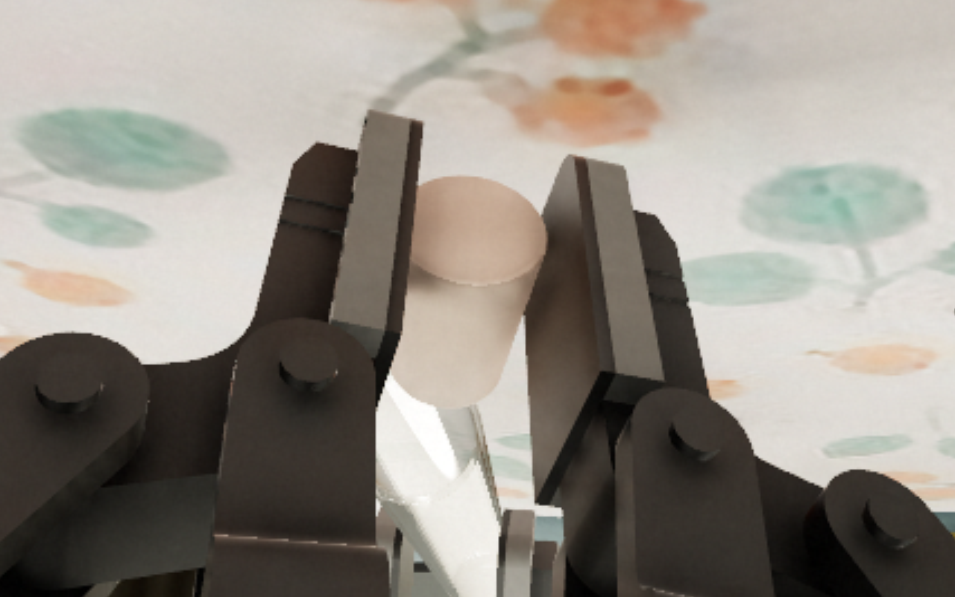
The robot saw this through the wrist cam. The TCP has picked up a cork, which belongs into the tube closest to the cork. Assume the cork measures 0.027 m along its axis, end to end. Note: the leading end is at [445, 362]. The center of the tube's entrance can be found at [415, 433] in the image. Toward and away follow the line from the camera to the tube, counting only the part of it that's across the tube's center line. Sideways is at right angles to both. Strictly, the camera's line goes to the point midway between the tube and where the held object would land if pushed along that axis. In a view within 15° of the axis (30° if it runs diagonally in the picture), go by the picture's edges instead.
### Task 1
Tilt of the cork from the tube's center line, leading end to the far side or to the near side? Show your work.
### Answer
Leading end at [445, 362]
20 mm back along its center line: [463, 264]
If it were straight, that would be at [431, 315]
The difference has a component of 40.9 px to the far side
At about 7.52 px/mm, that's 40.9 / 7.52 = 5.4 mm
Its tail end leans asin(5.4 / 20) = 16° that way, so its leading end points to the near side
Answer: Near side
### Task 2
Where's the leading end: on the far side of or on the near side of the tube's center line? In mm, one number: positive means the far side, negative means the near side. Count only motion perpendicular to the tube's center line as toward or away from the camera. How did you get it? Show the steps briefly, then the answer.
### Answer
Leading end at [445, 362], tube at [415, 433]
Gap along the axis ≈ 9.6 mm
Pushed straight in, it lands at [450, 381]
Its miss has a component of 35.2 px to the far side
Scale that way ≈ 6.76 px/mm
Offset = 35.2 / 6.76 = 5.2 mm
Answer: 5.2
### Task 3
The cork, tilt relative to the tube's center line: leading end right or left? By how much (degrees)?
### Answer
18° left
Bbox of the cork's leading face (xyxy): [387, 317, 502, 411]
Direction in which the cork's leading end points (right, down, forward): [-0.16, 0.74, 0.65]
